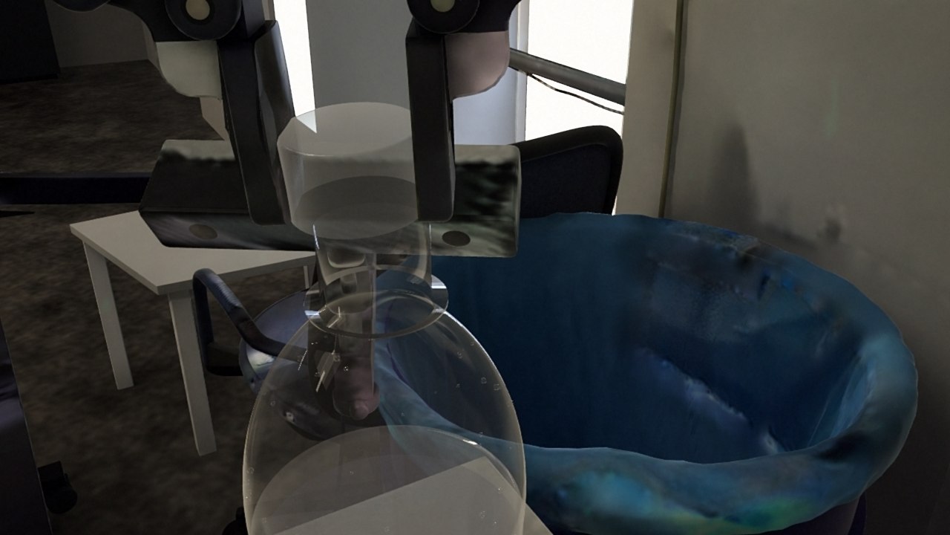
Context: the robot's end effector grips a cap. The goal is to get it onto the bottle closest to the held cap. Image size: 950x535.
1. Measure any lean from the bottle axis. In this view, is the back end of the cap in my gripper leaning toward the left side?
Yes

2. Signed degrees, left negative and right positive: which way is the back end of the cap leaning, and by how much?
-3°

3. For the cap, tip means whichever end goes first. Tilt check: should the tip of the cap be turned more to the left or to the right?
left

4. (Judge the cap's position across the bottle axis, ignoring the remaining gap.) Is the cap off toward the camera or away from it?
toward

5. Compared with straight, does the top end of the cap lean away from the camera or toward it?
toward

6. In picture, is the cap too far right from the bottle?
No

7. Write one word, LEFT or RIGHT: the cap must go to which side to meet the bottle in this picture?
RIGHT

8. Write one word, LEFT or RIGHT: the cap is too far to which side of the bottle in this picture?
LEFT
